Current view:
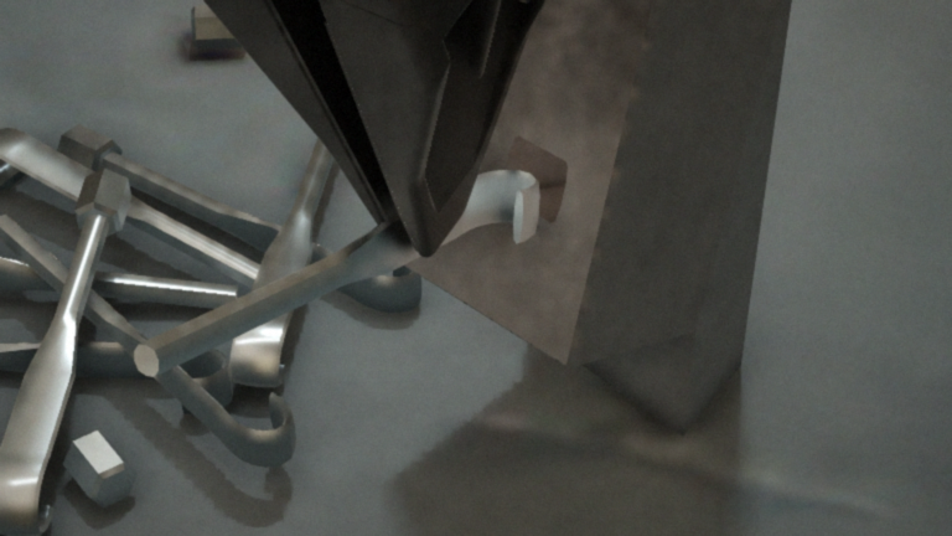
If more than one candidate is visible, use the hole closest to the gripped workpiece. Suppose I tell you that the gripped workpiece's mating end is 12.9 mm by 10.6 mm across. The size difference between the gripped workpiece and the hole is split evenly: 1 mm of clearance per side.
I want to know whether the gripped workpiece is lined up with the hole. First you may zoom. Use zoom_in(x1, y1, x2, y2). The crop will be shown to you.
zoom_in(290, 50, 600, 360)
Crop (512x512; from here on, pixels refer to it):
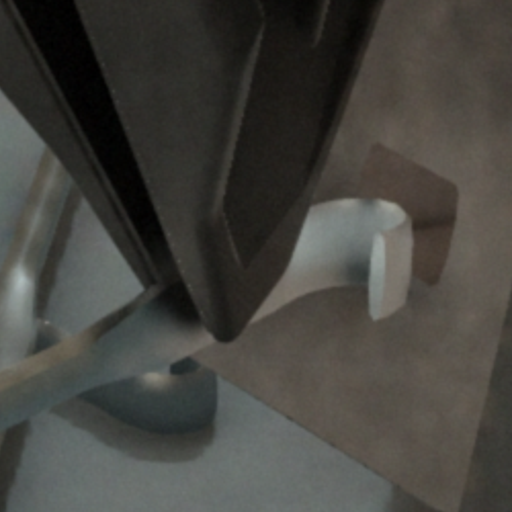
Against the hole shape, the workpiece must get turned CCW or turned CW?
CW
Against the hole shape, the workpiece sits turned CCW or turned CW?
CCW
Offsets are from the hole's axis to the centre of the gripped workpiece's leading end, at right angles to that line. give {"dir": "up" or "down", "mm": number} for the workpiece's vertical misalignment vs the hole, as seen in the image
{"dir": "down", "mm": 3}
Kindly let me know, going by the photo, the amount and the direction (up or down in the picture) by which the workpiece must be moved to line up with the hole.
Up, 3 mm
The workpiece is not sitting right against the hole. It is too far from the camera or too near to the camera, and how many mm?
Too far from the camera, by 2 mm.
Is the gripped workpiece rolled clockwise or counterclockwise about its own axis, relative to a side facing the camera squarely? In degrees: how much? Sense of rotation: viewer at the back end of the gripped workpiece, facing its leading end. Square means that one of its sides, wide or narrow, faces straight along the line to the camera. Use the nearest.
Clockwise, 36 degrees
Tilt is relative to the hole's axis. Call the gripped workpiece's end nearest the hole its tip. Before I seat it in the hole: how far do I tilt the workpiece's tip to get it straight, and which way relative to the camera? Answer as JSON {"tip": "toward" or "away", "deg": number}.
{"tip": "toward", "deg": 7}
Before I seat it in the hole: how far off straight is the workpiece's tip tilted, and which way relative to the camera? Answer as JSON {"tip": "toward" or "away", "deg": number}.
{"tip": "away", "deg": 7}
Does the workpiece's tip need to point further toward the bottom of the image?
Yes
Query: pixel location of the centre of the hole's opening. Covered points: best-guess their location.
(404, 213)
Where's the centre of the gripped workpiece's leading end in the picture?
(390, 243)
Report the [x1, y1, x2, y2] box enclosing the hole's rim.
[347, 137, 463, 291]
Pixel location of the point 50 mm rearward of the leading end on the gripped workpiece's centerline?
(122, 373)
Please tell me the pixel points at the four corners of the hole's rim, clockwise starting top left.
(369, 137), (463, 188), (439, 291), (347, 238)
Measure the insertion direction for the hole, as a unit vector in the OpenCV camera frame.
[0.70, -0.16, 0.69]
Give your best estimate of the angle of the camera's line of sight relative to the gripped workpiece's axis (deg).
38 degrees
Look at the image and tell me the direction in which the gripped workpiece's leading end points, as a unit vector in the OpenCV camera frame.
[0.57, -0.29, 0.77]
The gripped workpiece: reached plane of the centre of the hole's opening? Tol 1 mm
Yes
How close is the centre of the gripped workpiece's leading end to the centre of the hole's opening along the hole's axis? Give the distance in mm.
1 mm
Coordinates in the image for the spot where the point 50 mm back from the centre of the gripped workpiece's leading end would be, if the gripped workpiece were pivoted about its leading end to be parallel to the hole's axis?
(62, 311)
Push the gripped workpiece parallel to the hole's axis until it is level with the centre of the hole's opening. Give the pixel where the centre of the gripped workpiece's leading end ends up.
(394, 242)
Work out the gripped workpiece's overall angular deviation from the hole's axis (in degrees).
11 degrees
